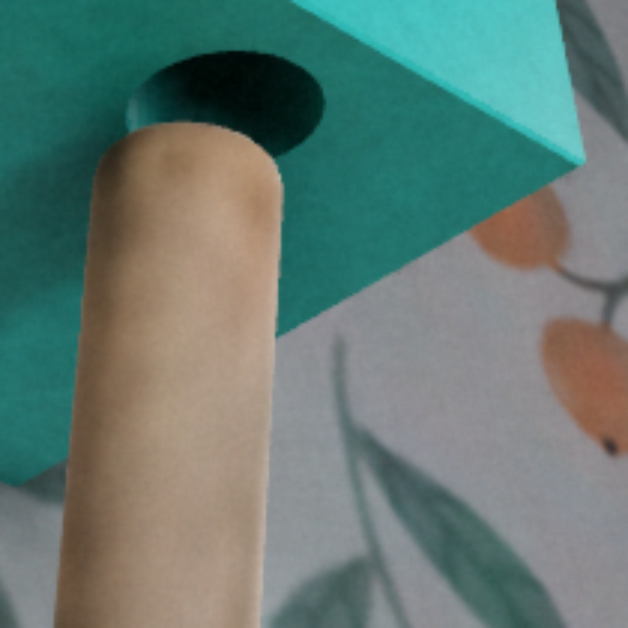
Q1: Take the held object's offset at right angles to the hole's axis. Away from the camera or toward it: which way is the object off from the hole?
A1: away

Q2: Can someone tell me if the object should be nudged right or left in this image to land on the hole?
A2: It should be nudged right.

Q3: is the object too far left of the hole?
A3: yes

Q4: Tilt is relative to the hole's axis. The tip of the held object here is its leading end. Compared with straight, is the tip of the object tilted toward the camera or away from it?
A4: The tip is tilted 6° toward the camera.

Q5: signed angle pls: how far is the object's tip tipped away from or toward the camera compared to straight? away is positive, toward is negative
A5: -6°

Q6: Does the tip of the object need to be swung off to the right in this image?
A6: No.
